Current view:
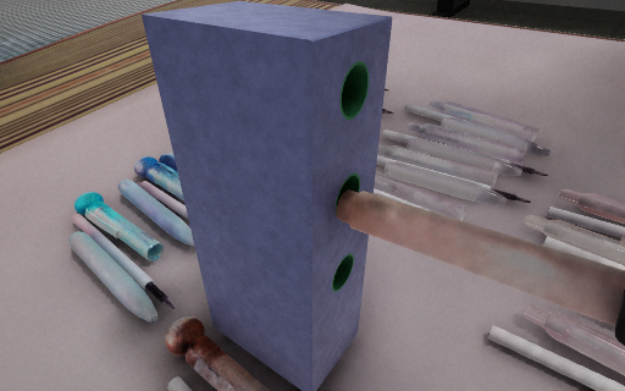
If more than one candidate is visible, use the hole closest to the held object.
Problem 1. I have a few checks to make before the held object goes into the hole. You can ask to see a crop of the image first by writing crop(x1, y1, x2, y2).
crop(260, 90, 510, 340)
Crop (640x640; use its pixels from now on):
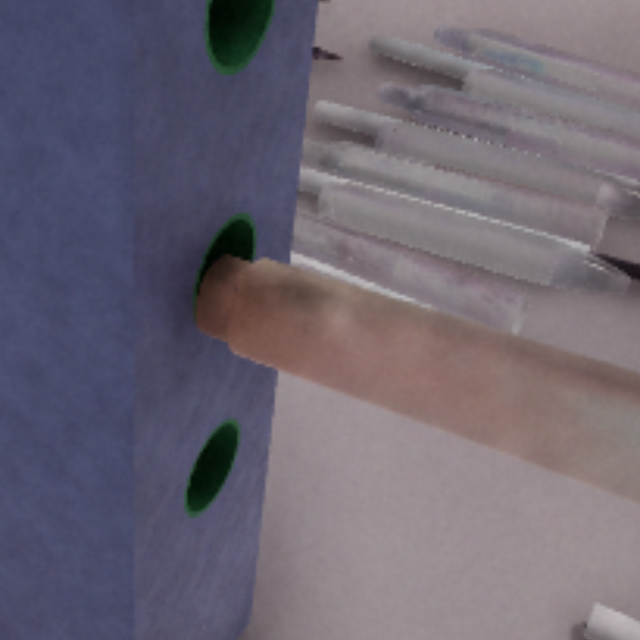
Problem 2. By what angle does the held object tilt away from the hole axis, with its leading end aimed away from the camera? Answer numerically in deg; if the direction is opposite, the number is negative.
3
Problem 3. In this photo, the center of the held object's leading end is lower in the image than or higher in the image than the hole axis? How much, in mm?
2.7 mm lower
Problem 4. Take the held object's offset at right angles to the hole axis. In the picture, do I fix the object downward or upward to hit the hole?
Fix it upward in the picture.
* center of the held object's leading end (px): (217,294)
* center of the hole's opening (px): (225,271)
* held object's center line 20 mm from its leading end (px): (387,352)
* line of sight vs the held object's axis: 63°
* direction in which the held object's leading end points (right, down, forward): [-0.80, -0.27, 0.53]
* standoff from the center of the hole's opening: 1.2 mm
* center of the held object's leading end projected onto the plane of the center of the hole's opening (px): (209,291)
